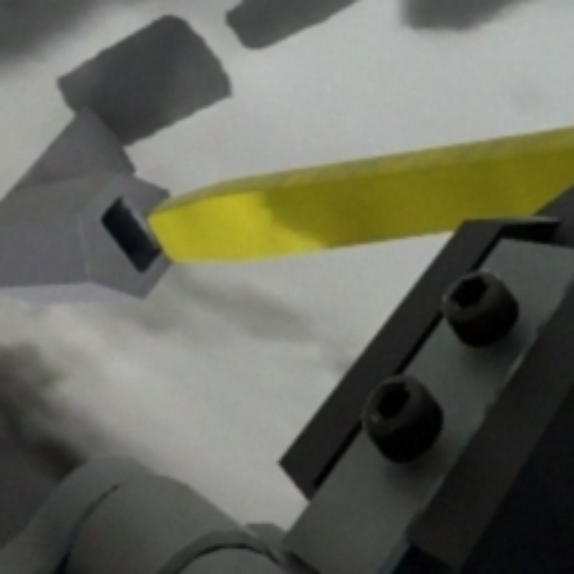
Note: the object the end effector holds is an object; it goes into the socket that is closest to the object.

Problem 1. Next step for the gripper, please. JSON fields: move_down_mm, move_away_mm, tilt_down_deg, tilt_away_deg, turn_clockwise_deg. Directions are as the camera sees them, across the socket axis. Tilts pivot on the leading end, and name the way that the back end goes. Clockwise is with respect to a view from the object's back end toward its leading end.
{"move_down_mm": -0.1, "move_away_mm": -0.1, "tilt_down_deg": 1, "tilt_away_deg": 1, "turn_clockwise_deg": -7}

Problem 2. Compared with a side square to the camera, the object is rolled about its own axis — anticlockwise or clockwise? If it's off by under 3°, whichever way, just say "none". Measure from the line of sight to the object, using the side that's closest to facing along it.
Anticlockwise

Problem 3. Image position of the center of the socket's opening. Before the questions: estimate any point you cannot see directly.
(132, 234)

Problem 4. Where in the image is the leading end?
(167, 230)

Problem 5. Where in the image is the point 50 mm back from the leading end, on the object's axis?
(369, 201)

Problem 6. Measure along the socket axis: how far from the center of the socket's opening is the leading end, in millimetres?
11.1 mm

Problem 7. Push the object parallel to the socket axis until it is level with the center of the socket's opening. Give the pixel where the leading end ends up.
(132, 234)

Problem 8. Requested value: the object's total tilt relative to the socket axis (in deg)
1°
